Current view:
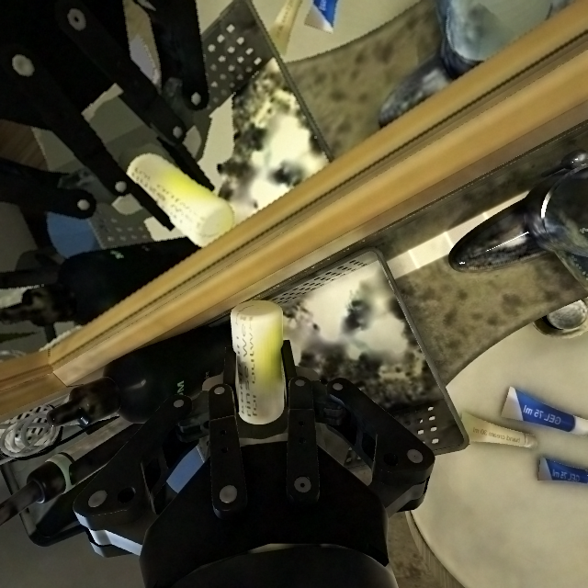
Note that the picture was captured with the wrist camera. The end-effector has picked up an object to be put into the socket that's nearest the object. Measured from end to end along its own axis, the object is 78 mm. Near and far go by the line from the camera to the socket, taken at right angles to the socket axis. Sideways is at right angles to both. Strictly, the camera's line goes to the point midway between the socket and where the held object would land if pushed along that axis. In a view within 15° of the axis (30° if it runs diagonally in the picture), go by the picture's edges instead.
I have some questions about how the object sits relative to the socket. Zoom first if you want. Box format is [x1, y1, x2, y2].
[110, 270, 340, 500]
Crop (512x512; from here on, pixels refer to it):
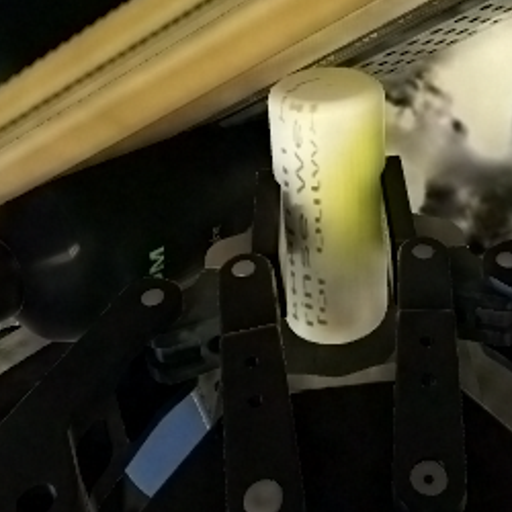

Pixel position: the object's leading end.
(336, 314)

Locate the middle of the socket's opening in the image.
(358, 344)

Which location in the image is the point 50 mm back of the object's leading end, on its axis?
(327, 173)

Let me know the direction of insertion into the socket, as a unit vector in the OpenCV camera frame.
[0.44, 0.85, 0.29]

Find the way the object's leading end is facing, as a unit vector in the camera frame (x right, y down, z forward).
[0.02, 0.93, 0.36]

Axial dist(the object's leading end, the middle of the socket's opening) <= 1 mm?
No

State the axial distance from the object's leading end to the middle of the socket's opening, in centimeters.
1.5 cm

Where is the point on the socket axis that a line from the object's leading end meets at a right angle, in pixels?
(336, 310)

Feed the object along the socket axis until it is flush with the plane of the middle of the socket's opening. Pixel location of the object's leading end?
(358, 349)

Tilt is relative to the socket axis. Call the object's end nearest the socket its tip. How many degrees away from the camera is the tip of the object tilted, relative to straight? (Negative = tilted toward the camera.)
13.1°
